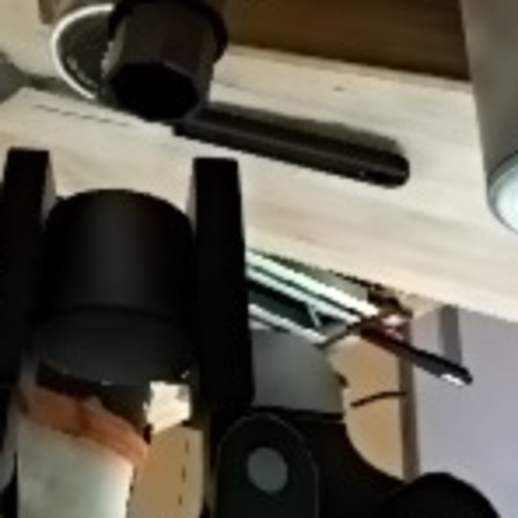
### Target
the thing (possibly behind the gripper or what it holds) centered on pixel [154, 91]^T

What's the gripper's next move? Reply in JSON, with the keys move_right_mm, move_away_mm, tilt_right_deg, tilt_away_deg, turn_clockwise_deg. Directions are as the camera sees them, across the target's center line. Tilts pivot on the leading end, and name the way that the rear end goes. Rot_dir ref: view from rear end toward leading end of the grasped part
{"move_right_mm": 0.2, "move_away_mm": 0.4, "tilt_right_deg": -9, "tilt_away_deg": 5, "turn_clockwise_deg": 0}
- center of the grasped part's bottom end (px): (119, 233)
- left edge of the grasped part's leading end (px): (44, 222)
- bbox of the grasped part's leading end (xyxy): [44, 188, 195, 272]
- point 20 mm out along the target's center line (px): (134, 175)
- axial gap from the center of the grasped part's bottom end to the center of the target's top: 32 mm
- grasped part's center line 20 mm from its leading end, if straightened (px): (91, 349)
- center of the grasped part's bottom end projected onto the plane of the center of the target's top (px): (153, 90)
